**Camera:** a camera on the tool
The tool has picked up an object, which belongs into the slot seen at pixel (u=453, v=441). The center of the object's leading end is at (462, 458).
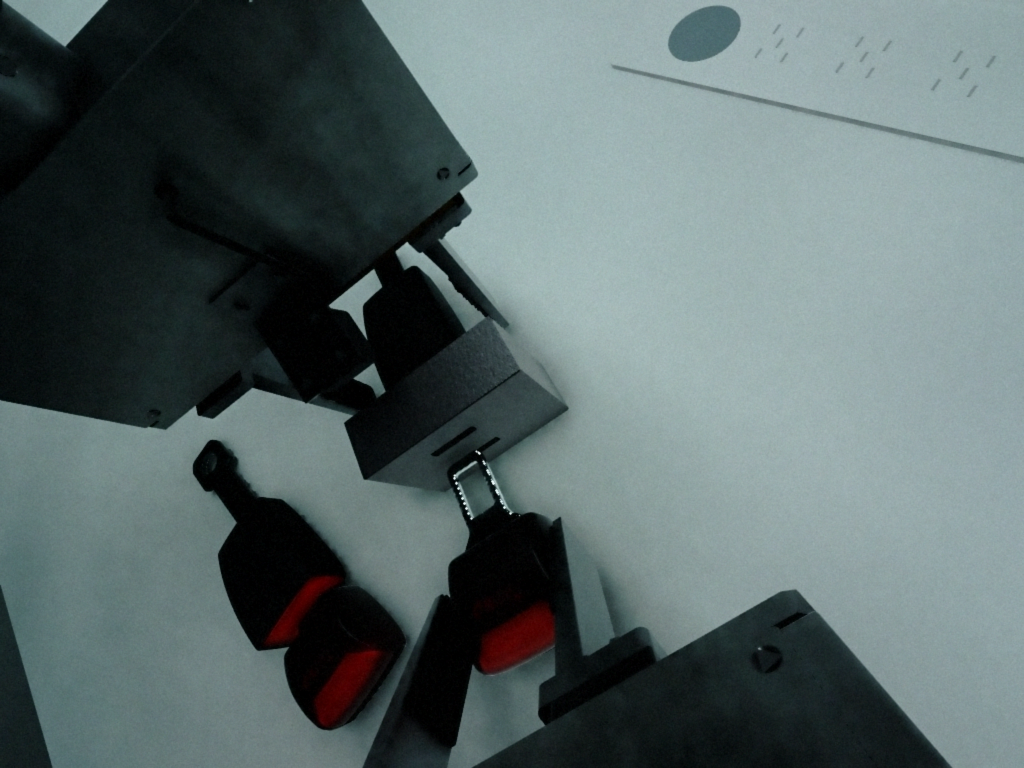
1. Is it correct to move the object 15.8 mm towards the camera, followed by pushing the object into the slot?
Not yet. Tilt the object's back end 6° away from the camera, pivoting on its leading end. Then make that move, and slide it straight in.
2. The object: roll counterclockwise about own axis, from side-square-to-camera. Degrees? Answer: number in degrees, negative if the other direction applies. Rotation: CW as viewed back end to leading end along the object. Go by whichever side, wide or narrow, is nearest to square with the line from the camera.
23
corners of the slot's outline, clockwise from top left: (429, 454), (471, 426), (477, 428), (437, 456)
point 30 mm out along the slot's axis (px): (481, 501)
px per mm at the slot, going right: 2.3
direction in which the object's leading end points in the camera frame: [-0.40, -0.74, 0.53]
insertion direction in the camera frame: [-0.44, -0.78, 0.45]
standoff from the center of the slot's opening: 3.0 mm
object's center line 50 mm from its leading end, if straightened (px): (509, 558)
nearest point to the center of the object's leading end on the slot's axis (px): (456, 447)
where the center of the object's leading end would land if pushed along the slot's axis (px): (460, 453)
